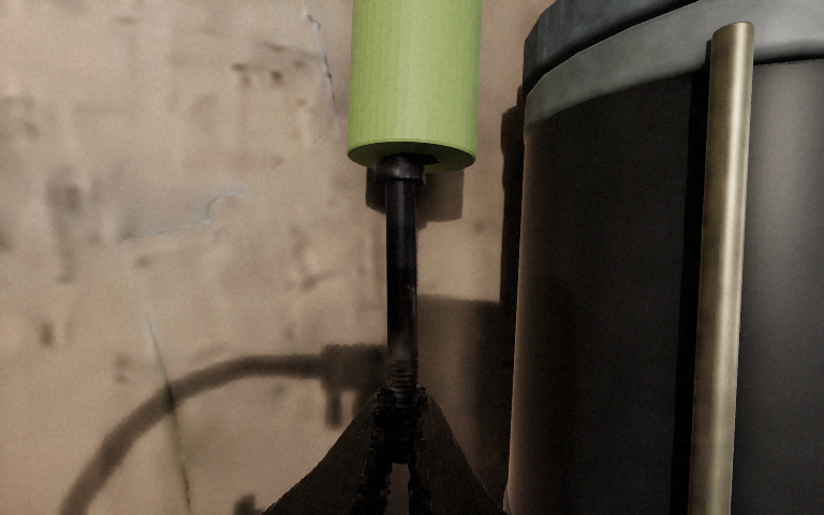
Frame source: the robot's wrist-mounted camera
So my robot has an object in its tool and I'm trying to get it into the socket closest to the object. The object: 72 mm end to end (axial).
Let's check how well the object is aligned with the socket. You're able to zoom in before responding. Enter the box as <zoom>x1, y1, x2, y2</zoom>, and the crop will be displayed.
<zoom>250, 70, 500, 320</zoom>
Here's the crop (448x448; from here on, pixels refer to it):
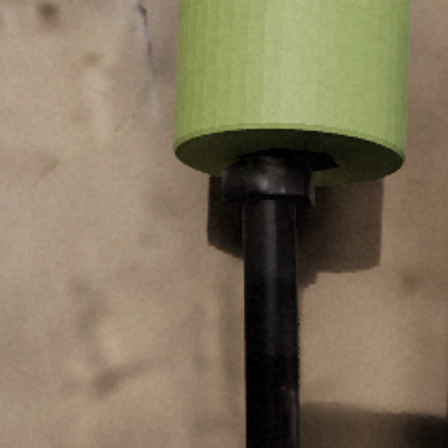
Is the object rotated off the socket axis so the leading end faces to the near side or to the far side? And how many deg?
3.1 degrees to the far side
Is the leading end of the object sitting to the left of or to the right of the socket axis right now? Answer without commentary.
Left
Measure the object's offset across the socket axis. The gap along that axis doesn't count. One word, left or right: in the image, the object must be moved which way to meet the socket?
right
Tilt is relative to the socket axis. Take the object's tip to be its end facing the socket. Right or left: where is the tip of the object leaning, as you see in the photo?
left
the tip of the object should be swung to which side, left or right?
right
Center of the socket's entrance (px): [289, 161]
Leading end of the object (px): [268, 167]
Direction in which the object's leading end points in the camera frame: [-0.02, -1.00, 0.06]
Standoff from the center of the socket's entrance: 1.0 mm
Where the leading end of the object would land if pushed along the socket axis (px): [269, 160]
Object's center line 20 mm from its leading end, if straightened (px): [262, 310]
